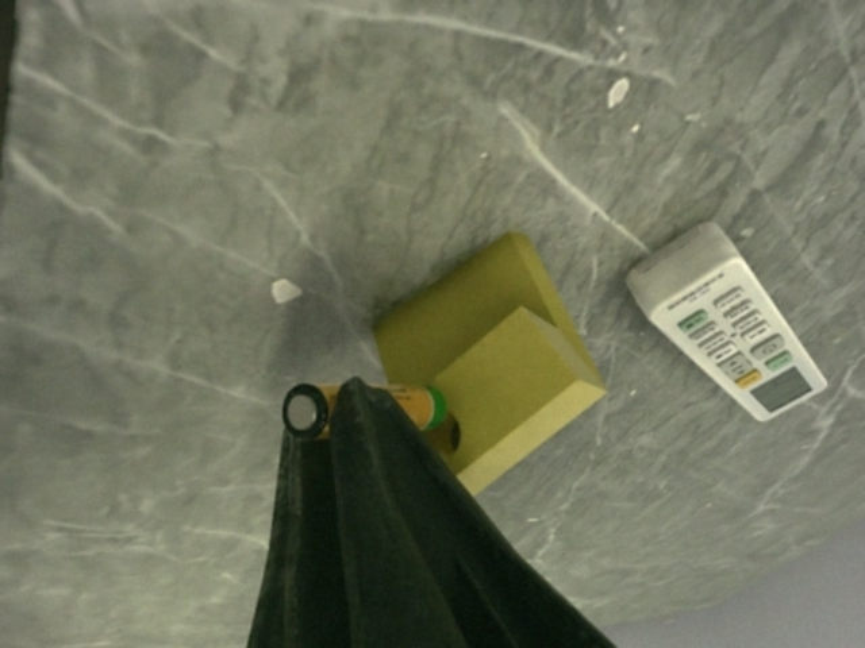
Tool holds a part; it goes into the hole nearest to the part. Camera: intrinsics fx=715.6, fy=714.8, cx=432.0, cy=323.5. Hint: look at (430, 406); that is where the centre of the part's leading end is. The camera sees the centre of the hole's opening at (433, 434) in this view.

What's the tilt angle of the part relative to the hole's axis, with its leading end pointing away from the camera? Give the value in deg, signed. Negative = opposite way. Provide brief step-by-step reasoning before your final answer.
Leading end at (430, 406)
30 mm back along its center line: (350, 410)
If it were straight, that would be at (367, 398)
The difference has a component of 16.8 px further from the camera
At about 4.52 px/mm, that's 16.8 / 4.52 = 3.7 mm
Its tail end leans asin(3.7 / 30) = 7° that way, so its leading end points nearer to the camera
=> -7
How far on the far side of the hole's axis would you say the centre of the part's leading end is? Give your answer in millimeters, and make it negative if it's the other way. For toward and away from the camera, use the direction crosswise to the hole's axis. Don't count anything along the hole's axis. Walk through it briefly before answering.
Leading end at (430, 406), hole at (433, 434)
Gap along the axis ≈ 2.4 mm
Pushed straight in, it lands at (434, 407)
Its miss has a component of 1.5 px further from the camera
Scale that way ≈ 3.95 px/mm
Offset = 1.5 / 3.95 = 0.4 mm
=> 0.4
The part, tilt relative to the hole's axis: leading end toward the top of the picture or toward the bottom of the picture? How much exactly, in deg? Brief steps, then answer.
Leading end at (430, 406)
30 mm back along its center line: (350, 410)
If it were straight, that would be at (367, 398)
The difference has a component of 13.0 px toward the bottom of the picture
At about 5.21 px/mm, that's 13.0 / 5.21 = 2.5 mm
Its tail end leans asin(2.5 / 30) = 5° that way, so its leading end points toward the top of the picture
=> Up, 5°
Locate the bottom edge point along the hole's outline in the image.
(431, 463)
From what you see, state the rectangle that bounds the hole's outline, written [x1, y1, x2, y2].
[407, 405, 460, 463]
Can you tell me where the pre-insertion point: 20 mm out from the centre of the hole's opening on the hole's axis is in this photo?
(395, 432)
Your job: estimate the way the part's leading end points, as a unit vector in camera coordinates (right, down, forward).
[0.52, 0.08, 0.85]
